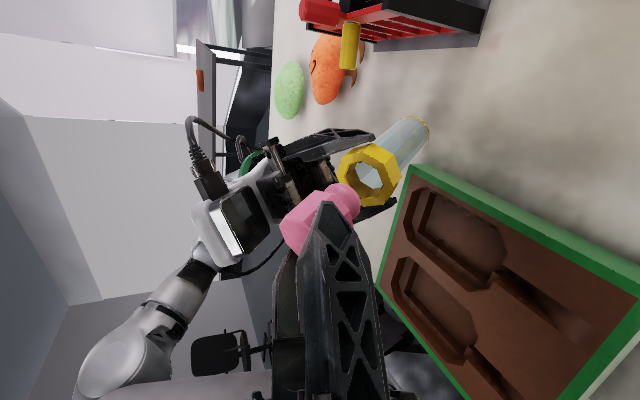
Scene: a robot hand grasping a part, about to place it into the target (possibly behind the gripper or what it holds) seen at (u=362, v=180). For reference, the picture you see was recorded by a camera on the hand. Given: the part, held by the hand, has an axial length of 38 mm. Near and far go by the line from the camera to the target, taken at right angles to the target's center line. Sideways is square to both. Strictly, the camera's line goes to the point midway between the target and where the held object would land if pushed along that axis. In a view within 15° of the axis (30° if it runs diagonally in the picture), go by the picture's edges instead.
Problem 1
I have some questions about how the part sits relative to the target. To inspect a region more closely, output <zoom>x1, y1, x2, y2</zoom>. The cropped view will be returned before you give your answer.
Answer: <zoom>270, 140, 400, 270</zoom>
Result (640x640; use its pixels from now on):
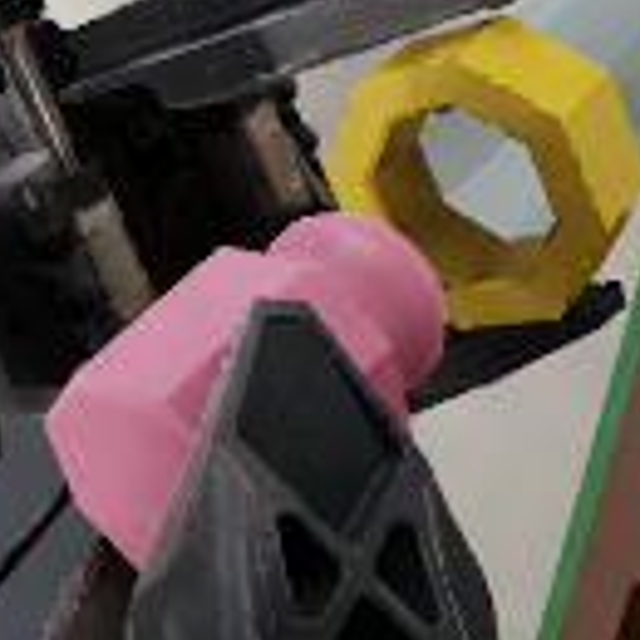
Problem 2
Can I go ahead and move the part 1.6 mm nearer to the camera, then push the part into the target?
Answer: No. That move goes the wrong way. Swing the part's tail end 6° nearer to the camera, pivoting on its leading end. Shift the part 1.6 mm further from the camera. Then guide it straight in.
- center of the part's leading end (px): (373, 283)
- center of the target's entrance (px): (456, 201)
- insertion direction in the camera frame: [0.56, -0.49, 0.67]
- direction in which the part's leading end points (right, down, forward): [0.60, -0.55, 0.58]
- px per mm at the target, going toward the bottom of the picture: 8.3
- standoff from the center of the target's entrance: 22.0 mm
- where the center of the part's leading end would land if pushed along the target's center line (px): (465, 195)
